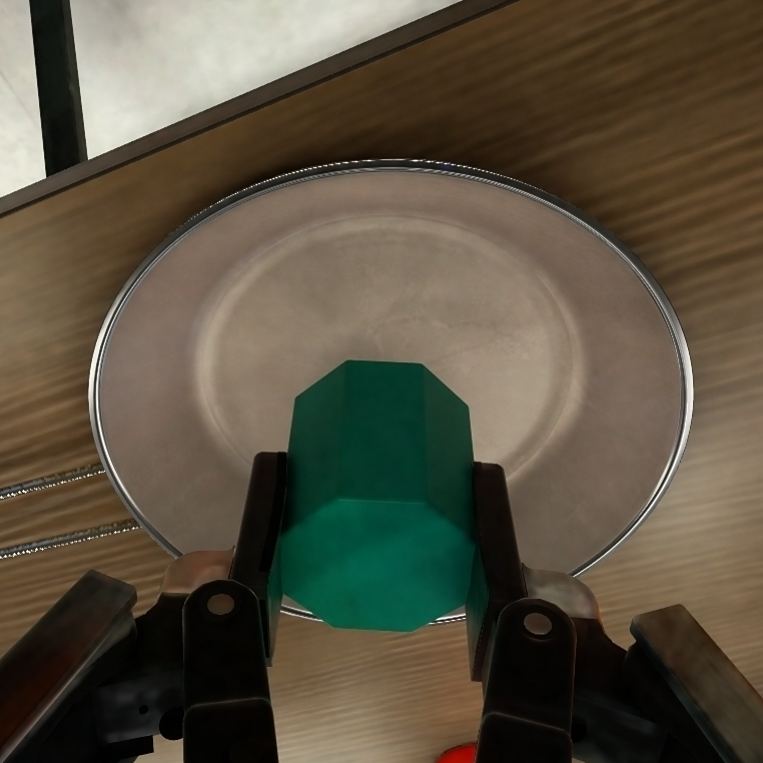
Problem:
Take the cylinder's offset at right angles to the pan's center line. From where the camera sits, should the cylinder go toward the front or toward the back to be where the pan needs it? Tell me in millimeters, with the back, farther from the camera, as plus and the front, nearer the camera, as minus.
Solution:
+9 mm
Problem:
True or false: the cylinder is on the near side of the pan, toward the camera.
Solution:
True
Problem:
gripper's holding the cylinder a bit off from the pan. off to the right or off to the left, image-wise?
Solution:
to the left
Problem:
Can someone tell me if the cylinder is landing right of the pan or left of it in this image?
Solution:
It's landing left of it.
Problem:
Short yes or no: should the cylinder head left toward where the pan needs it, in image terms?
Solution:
No
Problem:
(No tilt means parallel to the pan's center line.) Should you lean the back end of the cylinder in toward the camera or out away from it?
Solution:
toward
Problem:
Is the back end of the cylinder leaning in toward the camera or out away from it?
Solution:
away
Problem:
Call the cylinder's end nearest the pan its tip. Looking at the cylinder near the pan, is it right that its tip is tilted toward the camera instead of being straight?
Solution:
Yes
